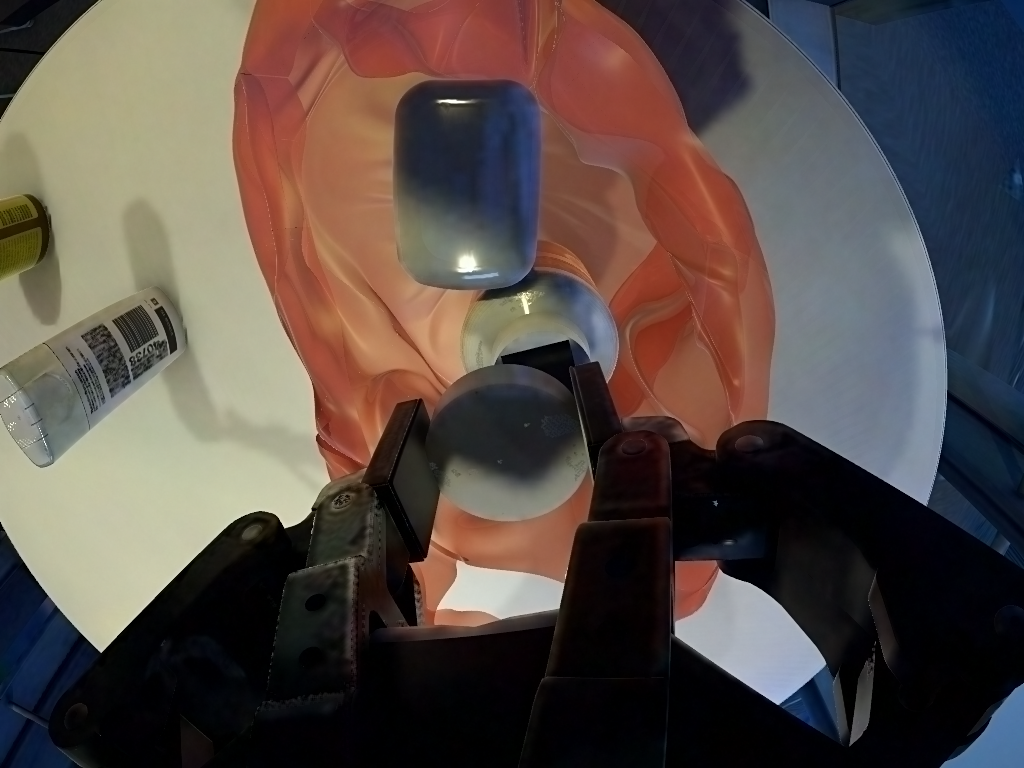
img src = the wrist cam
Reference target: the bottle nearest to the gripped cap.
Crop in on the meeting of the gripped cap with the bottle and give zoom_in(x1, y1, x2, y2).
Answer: zoom_in(380, 220, 710, 550)
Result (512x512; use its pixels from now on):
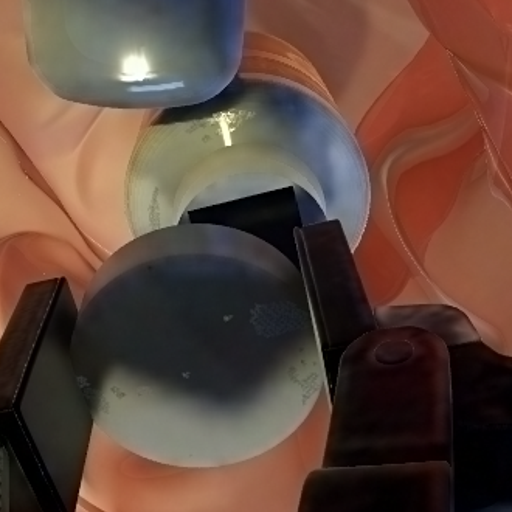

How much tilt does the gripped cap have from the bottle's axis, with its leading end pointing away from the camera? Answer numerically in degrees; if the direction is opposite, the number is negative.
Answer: 0

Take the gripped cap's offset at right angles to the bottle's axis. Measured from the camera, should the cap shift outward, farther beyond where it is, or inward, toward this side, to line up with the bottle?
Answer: Inward

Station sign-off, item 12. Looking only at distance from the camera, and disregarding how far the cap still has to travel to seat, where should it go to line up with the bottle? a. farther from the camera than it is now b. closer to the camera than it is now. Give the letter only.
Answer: b

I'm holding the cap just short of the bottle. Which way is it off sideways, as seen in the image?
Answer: Left.

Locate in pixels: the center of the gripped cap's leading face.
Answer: [198, 333]

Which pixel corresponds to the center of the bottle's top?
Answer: [252, 246]

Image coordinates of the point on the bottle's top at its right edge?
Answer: [331, 243]

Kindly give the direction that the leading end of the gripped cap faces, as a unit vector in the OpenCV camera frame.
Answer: [0.00, -0.43, 0.90]

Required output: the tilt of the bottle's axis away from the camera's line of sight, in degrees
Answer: 26 degrees

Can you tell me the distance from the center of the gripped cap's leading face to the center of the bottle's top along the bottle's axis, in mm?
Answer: 30.5 mm

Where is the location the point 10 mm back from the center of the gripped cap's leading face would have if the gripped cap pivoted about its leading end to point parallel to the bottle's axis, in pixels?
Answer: [197, 368]

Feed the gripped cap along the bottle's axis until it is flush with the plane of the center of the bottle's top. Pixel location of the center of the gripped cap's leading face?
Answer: [200, 252]
